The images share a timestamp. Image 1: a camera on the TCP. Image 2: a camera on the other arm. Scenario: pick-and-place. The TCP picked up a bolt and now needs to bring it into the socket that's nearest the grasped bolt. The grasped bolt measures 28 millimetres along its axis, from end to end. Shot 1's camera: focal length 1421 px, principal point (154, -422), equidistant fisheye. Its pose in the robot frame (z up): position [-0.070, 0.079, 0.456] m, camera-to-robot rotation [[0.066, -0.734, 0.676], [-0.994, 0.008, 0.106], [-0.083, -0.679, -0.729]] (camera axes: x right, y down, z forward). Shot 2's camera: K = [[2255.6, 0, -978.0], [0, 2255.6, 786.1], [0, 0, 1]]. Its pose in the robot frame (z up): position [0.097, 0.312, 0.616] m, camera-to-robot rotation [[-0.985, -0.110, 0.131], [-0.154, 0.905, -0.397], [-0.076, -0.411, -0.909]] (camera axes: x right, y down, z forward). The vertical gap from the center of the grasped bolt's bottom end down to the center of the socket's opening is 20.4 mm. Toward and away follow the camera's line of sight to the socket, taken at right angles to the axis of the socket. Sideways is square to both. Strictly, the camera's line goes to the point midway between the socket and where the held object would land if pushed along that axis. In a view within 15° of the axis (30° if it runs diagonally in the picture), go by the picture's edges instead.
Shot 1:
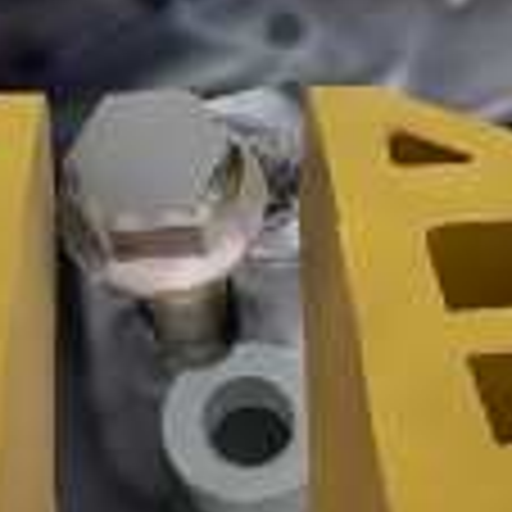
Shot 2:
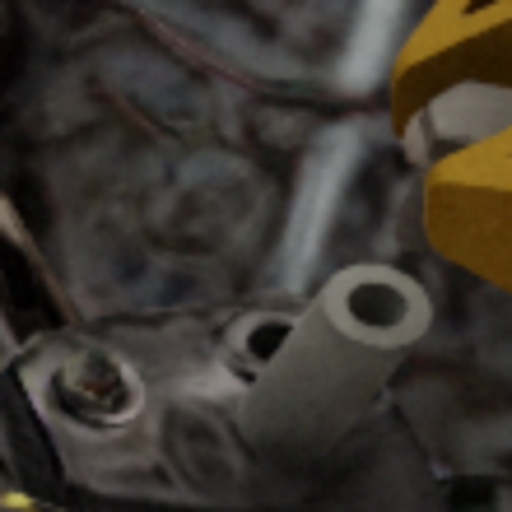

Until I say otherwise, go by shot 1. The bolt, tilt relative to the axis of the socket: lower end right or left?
Right
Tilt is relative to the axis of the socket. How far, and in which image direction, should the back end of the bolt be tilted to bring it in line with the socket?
2.1° to the right
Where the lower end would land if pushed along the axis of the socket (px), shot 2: (353, 322)
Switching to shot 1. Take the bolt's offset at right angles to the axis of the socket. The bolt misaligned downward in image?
No
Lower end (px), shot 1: (196, 335)
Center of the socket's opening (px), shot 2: (377, 305)
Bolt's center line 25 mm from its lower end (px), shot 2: (472, 121)
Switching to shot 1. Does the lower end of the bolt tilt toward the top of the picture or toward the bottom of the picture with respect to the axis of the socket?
Down
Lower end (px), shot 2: (420, 236)
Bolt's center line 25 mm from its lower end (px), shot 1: (158, 177)
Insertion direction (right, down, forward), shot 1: [0.08, 0.68, 0.73]
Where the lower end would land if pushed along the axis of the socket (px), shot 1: (209, 382)
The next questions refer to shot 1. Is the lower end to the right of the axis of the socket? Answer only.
No
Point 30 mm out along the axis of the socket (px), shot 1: (237, 357)
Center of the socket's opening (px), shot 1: (247, 421)
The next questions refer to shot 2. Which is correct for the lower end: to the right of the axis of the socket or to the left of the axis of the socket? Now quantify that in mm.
Left, 1.1 mm
